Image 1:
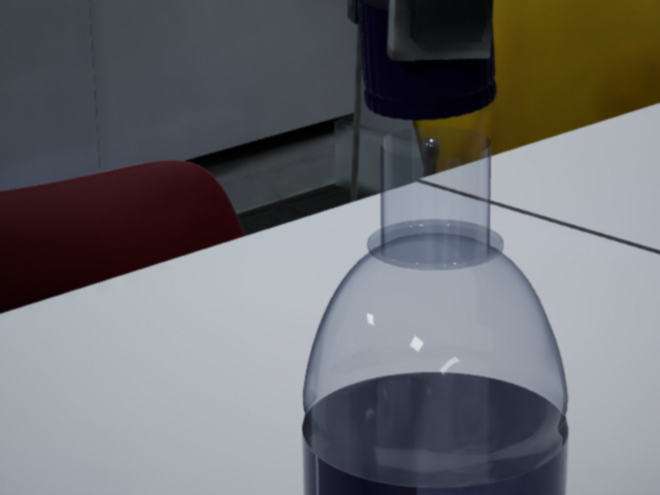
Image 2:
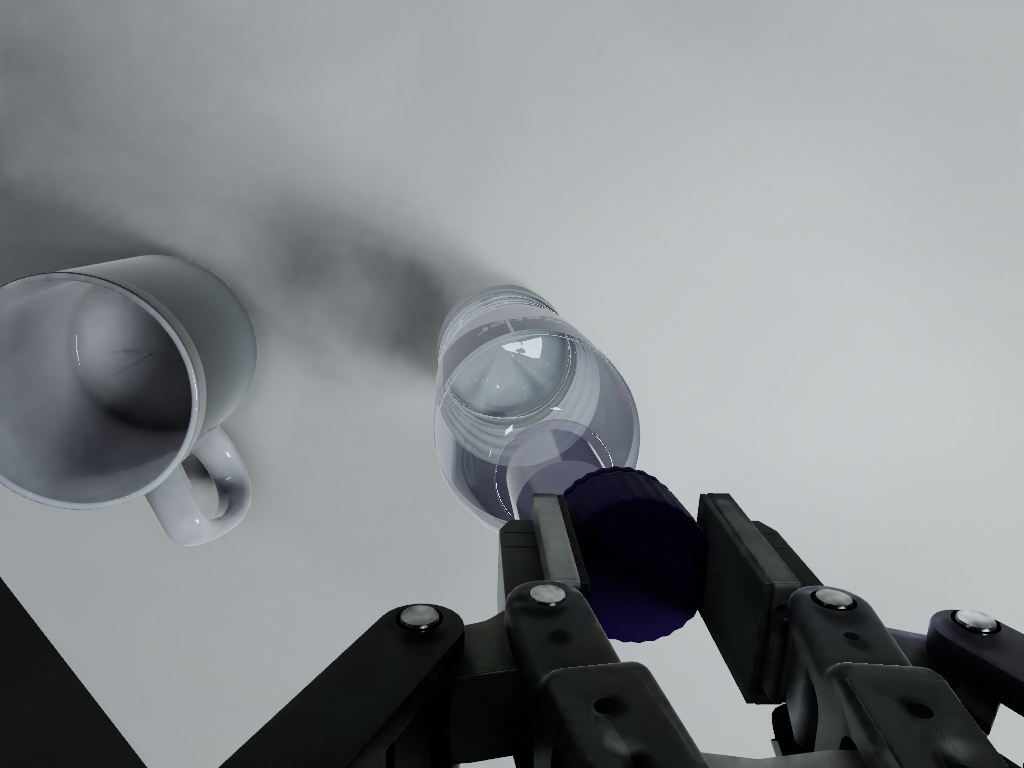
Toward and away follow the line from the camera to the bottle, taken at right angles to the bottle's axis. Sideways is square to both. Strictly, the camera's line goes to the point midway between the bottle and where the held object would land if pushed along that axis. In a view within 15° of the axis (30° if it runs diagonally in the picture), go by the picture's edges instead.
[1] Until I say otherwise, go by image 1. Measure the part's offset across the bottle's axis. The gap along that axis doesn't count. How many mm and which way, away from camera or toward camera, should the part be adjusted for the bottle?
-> 9.3 mm toward the camera.
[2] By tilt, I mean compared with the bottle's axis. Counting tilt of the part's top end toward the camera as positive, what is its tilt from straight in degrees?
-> 3°
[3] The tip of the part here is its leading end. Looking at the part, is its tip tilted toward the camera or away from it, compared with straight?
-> away
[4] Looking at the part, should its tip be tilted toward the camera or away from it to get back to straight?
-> toward
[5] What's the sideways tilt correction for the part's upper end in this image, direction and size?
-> Right, 4°
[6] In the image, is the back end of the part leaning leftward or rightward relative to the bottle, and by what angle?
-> Leftward, 4°
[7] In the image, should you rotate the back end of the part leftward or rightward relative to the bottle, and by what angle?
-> Rightward, 4°
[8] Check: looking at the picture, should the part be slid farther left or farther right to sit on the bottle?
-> Farther right
